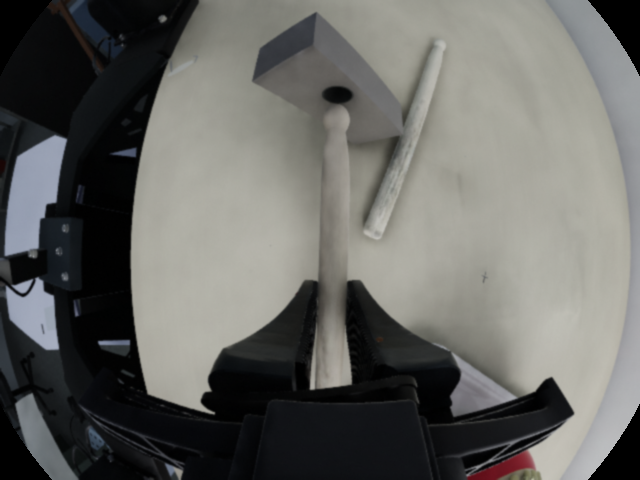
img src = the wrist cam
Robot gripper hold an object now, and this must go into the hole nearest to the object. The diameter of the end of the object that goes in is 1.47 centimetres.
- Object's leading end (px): [336, 105]
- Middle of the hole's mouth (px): [337, 95]
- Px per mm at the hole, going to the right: 1.8
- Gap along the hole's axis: 2.2 mm
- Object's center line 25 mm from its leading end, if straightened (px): [335, 143]
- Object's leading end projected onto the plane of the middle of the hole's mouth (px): [336, 102]

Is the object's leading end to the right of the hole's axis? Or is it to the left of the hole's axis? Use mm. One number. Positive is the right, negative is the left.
-0.6

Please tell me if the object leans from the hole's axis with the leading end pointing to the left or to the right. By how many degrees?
1 deg left

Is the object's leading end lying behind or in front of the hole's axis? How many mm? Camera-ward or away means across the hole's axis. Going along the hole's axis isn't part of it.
7.4 mm behind

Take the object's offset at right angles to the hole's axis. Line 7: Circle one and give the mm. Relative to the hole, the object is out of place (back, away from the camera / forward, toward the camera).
Back, away from the camera, 7.4 mm
